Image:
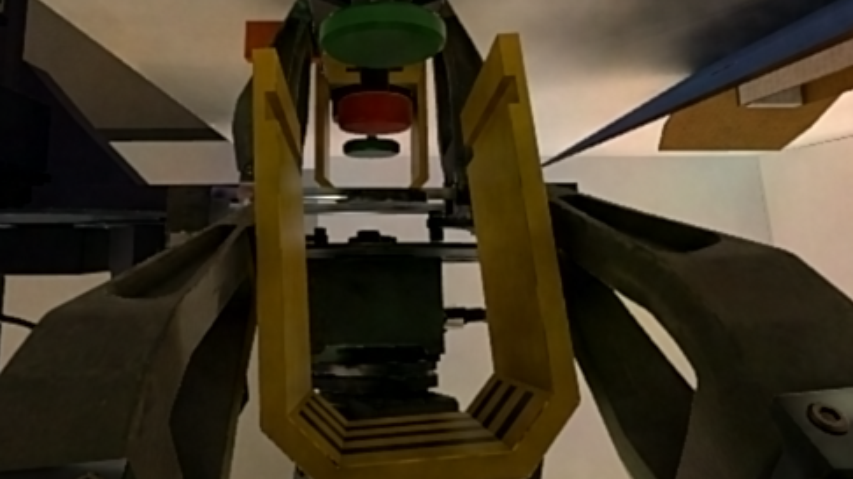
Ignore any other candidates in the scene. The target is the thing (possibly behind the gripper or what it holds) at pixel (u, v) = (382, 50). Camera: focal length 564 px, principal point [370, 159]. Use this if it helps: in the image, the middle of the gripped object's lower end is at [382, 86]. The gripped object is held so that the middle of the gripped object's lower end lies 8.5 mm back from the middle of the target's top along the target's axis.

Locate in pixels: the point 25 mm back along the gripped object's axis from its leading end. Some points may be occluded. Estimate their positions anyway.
[391, 178]
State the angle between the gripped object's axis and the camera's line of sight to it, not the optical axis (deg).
66.3
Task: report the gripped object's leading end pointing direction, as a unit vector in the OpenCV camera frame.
[-0.08, -0.96, 0.28]
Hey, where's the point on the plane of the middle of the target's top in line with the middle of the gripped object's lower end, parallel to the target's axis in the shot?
[382, 55]
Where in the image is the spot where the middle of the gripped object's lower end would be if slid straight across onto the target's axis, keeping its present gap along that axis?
[382, 82]
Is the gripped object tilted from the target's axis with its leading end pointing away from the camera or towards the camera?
Away
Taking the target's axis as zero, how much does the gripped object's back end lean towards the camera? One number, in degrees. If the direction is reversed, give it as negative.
8.0
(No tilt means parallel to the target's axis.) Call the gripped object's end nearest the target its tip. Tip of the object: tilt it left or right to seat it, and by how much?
Right by 4.2°
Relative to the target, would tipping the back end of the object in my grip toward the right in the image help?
No
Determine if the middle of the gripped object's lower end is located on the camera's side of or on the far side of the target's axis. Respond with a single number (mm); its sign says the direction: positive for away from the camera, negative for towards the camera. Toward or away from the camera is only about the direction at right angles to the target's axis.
4
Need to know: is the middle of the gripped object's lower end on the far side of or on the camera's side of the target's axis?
Far side
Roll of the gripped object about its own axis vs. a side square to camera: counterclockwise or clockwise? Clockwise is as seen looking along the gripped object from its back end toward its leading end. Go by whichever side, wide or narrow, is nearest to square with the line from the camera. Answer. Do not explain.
Clockwise
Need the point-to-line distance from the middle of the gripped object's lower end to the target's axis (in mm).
4
